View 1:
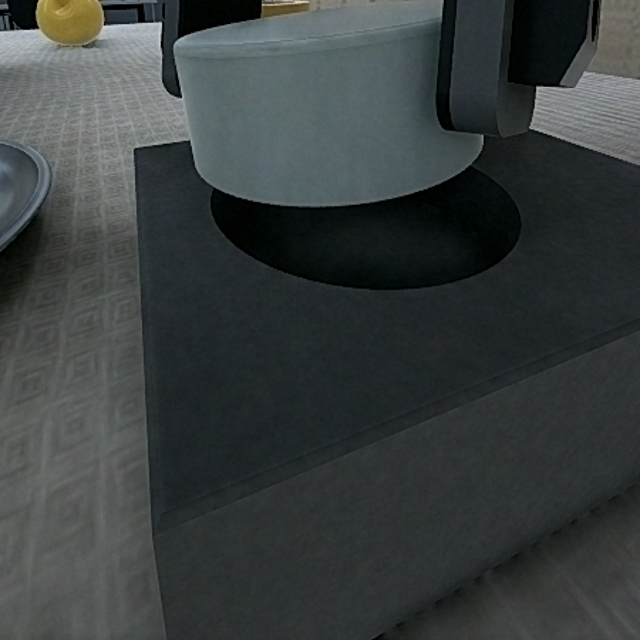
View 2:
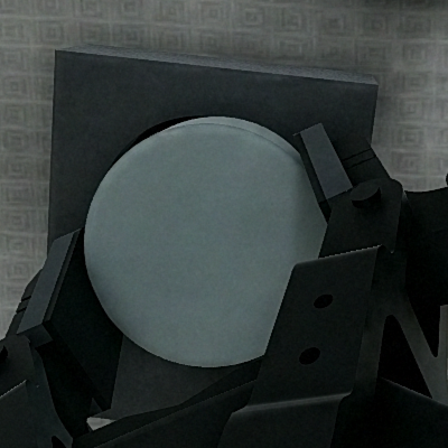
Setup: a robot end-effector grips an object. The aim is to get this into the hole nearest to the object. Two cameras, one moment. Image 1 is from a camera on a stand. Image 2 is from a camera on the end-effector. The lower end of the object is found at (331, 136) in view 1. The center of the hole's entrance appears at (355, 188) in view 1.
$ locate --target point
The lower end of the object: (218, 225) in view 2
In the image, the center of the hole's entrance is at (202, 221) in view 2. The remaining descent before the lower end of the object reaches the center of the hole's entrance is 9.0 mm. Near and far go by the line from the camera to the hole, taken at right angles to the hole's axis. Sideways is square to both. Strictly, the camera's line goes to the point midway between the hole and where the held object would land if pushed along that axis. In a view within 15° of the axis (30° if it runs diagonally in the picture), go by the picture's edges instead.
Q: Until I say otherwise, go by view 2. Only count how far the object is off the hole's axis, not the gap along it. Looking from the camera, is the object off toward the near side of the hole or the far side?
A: Near side
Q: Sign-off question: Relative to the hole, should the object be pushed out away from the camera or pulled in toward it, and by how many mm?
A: Out away from the camera, 4.1 mm
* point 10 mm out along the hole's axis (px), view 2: (195, 234)
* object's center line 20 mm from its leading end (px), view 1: (320, 31)
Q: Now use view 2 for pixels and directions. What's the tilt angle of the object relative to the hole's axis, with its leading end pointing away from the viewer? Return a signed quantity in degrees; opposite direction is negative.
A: +6
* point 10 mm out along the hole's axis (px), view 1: (356, 138)
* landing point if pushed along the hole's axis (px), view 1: (331, 180)
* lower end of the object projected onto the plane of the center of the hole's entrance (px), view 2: (223, 214)
